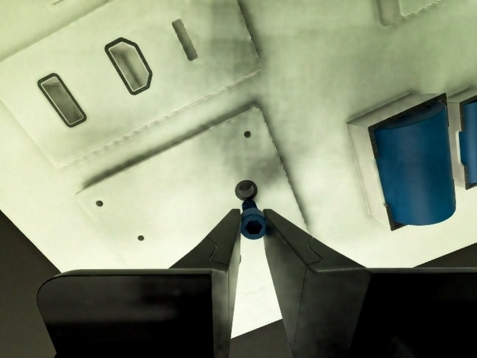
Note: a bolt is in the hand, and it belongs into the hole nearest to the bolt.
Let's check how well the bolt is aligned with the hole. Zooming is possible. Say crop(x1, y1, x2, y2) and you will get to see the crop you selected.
crop(190, 150, 290, 250)
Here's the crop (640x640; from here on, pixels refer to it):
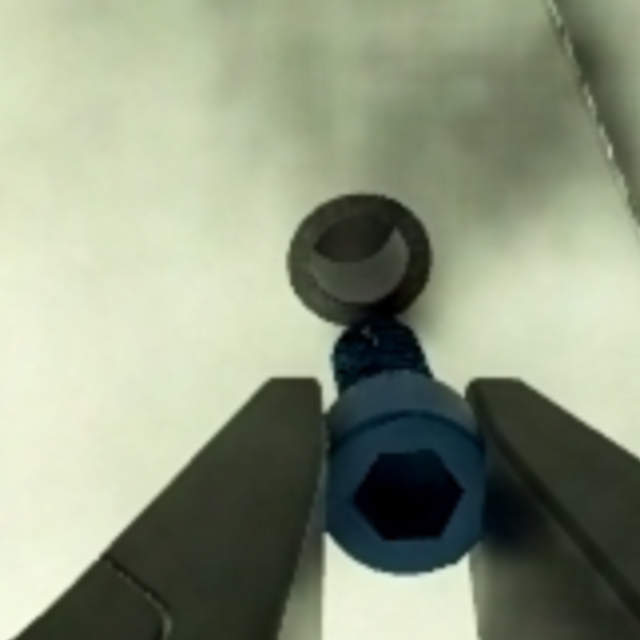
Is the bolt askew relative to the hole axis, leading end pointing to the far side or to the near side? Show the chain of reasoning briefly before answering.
If it were straight, the bolt would be seen about 28° from end-on
It's seen about 20° from end-on
Its tail end leans 28 - 20 = 8° to the near side, so its leading end points to the far side
So: far side
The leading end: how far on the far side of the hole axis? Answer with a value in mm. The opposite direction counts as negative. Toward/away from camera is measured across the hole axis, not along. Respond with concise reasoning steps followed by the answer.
Leading end at (376, 357), hole at (359, 261)
Gap along the axis ≈ 2.1 mm
Pushed straight in, it lands at (373, 347)
Its miss has a component of 86.1 px to the far side
Scale that way ≈ 9.99 px/mm
Offset = 86.1 / 9.99 = 8.6 mm
So: +8.6
